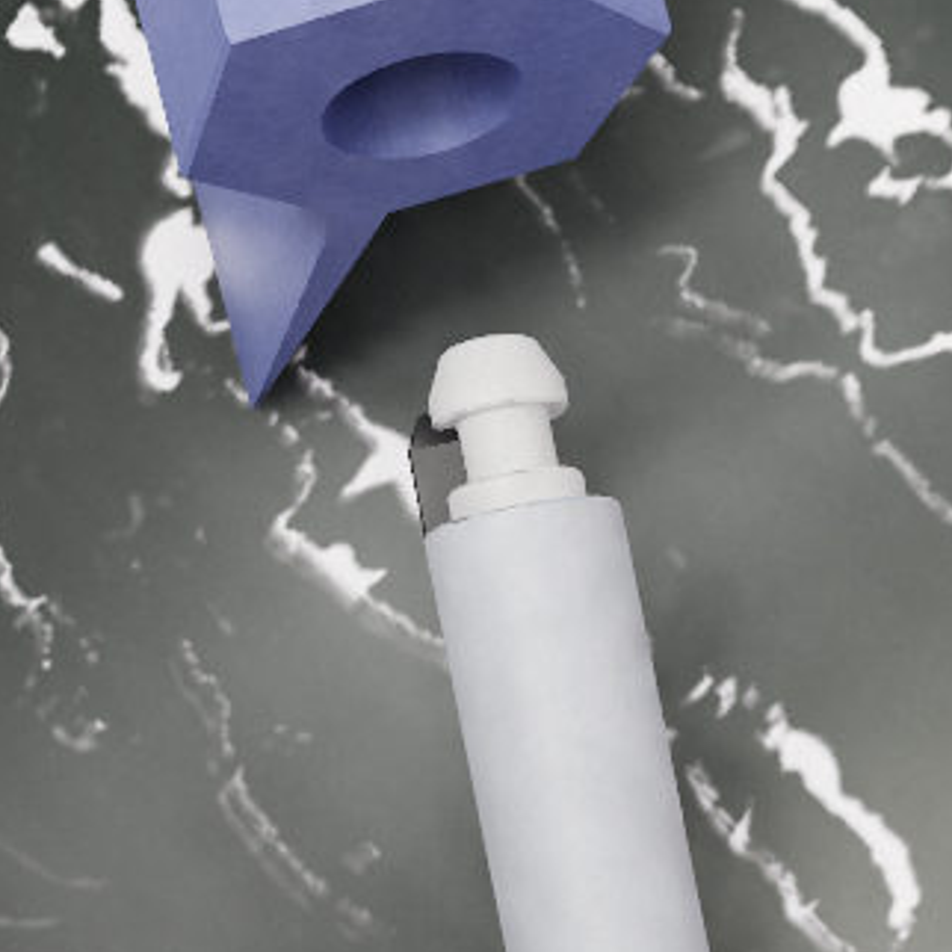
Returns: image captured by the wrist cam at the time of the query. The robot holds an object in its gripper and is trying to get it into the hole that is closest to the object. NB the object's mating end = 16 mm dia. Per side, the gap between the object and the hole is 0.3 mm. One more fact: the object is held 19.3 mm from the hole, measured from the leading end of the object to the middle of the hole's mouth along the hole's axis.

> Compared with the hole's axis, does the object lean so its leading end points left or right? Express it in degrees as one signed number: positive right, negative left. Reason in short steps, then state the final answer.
Leading end at (487, 348)
30 mm back along its center line: (561, 716)
If it were straight, that would be at (582, 710)
The difference has a component of 22.3 px left
At about 12.54 px/mm, that's 22.3 / 12.54 = 1.8 mm
Its tail end leans asin(1.8 / 30) = 3° that way, so its leading end points right
=> 3
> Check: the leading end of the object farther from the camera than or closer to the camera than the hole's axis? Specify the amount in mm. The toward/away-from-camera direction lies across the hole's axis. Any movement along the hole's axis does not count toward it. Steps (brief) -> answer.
Leading end at (487, 348), hole at (424, 108)
Gap along the axis ≈ 19.3 mm
Pushed straight in, it lands at (427, 118)
Its miss has a component of 10.8 px farther from the camera
Scale that way ≈ 5.77 px/mm
Offset = 10.8 / 5.77 = 1.9 mm
=> farther, 1.9 mm
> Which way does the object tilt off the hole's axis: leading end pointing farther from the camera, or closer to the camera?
closer
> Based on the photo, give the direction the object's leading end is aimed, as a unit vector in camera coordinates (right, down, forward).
[-0.19, -0.98, -0.02]
